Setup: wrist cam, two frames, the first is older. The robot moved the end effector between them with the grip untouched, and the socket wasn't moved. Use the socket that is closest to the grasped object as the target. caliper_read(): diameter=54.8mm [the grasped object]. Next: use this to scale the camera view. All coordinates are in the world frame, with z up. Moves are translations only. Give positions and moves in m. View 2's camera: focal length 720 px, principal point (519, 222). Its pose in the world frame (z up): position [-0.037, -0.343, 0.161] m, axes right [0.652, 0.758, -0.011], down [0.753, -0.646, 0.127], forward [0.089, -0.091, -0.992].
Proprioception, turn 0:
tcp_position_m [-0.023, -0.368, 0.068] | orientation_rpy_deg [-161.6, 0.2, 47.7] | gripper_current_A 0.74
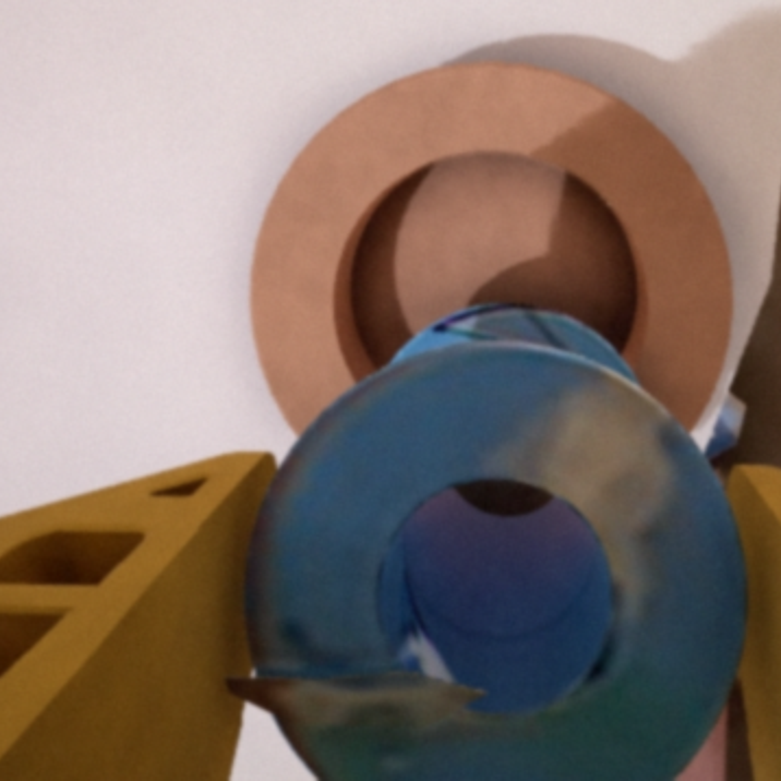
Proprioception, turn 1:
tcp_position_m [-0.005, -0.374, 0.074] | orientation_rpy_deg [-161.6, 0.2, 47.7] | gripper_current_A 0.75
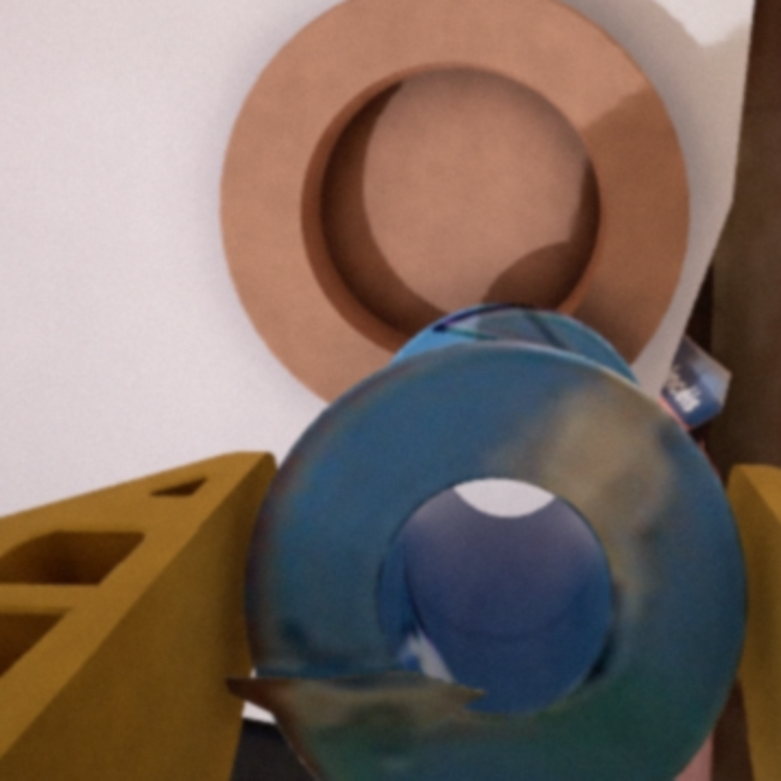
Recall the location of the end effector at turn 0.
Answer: [-0.023, -0.368, 0.068]
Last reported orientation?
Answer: [-161.6, 0.2, 47.7]
